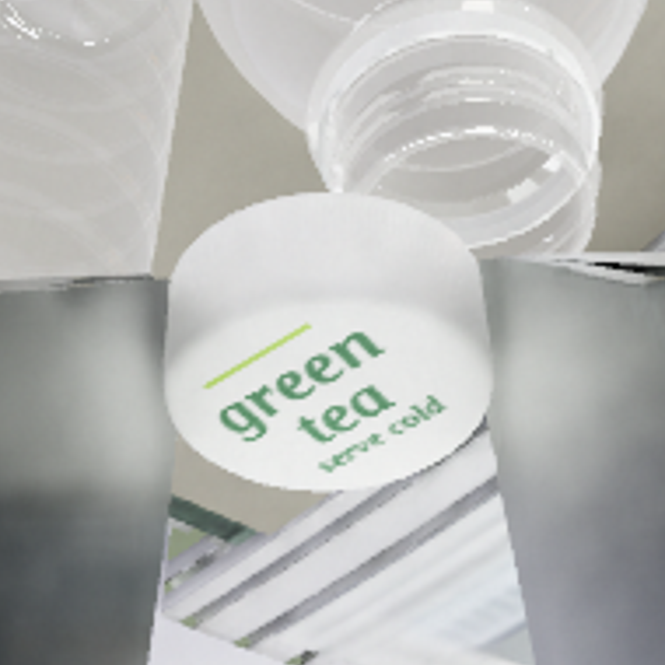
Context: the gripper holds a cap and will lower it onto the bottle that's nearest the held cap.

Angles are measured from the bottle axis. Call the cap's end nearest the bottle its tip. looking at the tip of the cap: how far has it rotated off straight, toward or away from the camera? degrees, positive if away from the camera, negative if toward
-2°
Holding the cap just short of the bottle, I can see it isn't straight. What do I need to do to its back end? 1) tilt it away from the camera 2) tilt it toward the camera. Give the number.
2
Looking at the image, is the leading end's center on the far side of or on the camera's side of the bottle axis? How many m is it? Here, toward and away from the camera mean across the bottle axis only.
Far side, 0.005 m
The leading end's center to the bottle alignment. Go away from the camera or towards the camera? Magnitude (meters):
Towards, 0.005 m
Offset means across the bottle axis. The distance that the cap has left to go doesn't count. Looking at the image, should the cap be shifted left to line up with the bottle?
No
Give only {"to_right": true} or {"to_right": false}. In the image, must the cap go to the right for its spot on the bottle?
{"to_right": true}
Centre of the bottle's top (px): [471, 225]
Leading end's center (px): [325, 306]
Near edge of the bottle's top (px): [468, 125]
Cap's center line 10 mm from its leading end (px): [328, 384]
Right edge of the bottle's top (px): [598, 211]
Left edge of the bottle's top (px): [342, 236]
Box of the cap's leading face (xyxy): [168, 191, 483, 402]
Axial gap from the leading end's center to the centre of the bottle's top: 0.005 m
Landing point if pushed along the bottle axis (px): [325, 270]
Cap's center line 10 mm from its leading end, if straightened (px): [326, 383]
